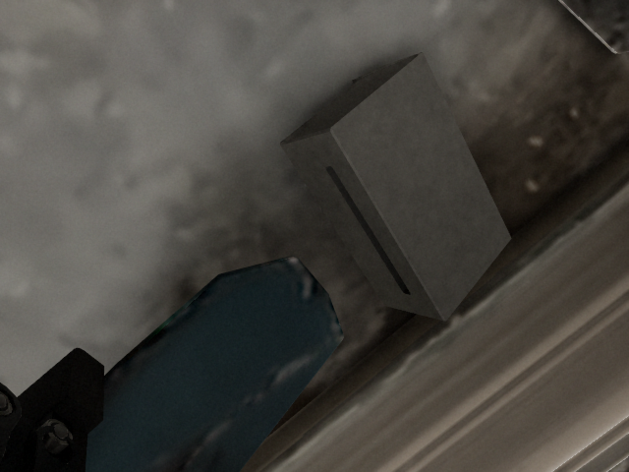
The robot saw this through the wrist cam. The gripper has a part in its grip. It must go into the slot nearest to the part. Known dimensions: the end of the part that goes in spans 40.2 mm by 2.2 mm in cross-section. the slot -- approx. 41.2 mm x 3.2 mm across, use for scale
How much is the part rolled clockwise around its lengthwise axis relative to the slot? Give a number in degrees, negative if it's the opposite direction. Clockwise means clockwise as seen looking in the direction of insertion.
10

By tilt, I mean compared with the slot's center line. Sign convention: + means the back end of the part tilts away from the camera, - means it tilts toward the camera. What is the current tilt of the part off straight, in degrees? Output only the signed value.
+5

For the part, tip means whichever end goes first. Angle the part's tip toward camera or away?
away

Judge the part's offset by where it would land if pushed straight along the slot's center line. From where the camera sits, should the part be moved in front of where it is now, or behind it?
in front

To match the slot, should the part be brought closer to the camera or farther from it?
Closer
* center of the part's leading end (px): (319, 282)
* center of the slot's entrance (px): (370, 234)
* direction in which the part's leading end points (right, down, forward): [0.69, -0.66, 0.30]
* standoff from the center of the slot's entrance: 16.2 mm
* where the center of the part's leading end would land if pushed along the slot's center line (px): (360, 240)
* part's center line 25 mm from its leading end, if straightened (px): (246, 355)
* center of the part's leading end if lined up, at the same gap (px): (327, 277)
